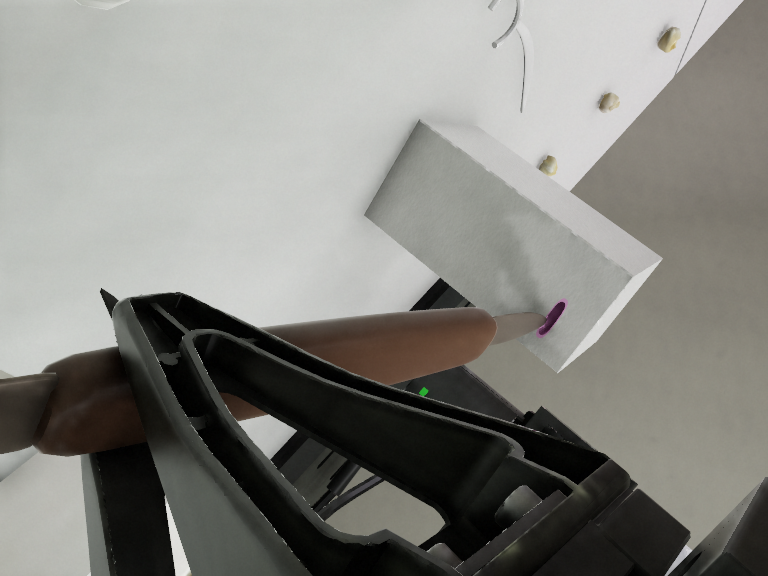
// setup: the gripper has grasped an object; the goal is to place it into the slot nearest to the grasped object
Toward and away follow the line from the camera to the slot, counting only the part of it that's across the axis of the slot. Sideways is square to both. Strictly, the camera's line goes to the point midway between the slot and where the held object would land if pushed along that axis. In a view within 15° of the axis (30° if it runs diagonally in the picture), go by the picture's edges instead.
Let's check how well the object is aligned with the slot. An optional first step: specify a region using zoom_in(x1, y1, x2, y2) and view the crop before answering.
zoom_in(480, 270, 600, 390)
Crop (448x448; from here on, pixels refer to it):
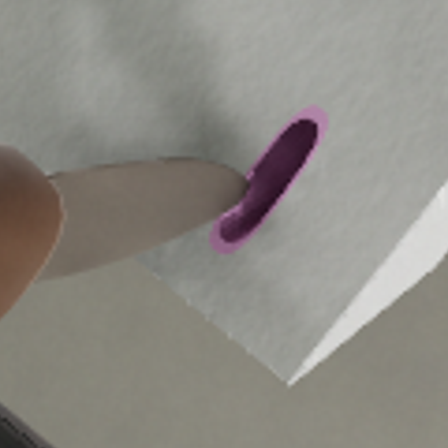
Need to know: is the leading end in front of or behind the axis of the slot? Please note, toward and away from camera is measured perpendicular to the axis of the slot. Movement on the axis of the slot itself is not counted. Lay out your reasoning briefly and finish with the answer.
Leading end at (241, 194), slot at (268, 181)
Gap along the axis ≈ 0.1 mm
Pushed straight in, it lands at (242, 194)
Its miss has a component of 29.1 px away from the viewer
Scale that way ≈ 10.91 px/mm
Offset = 29.1 / 10.91 = 2.7 mm
Answer: behind
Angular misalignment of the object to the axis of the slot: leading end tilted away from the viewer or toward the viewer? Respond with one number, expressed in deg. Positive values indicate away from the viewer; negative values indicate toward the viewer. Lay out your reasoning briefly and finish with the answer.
Leading end at (241, 194)
30 mm back along its center line: (78, 222)
If it were straight, that would be at (125, 262)
The difference has a component of 21.4 px away from the viewer
At about 11.77 px/mm, that's 21.4 / 11.77 = 1.8 mm
Its back end leans asin(1.8 / 30) = 3° that way, so its leading end points toward the viewer
Answer: -3
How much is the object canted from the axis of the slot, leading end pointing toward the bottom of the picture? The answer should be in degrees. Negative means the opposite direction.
9
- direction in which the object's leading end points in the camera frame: [0.60, -0.04, 0.80]
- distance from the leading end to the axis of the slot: 2.7 mm
